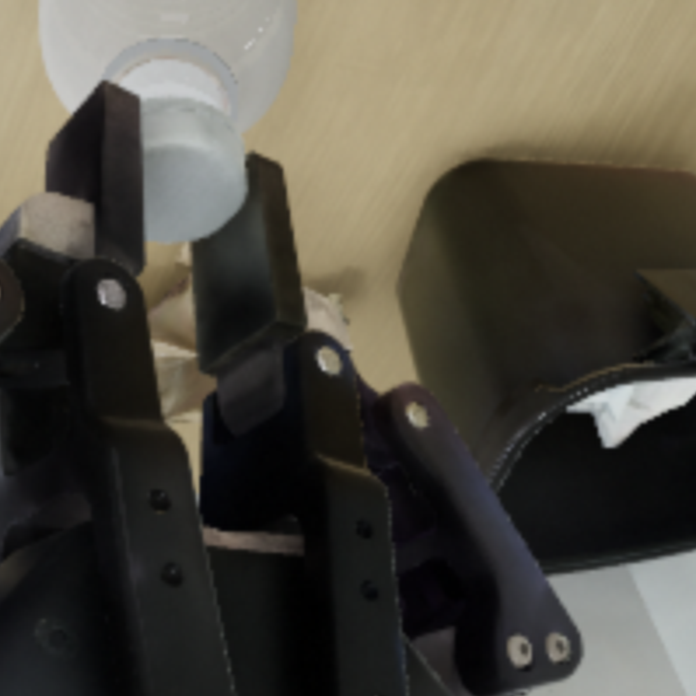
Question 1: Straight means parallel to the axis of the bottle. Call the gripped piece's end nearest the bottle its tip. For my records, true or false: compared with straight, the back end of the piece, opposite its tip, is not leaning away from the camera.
False
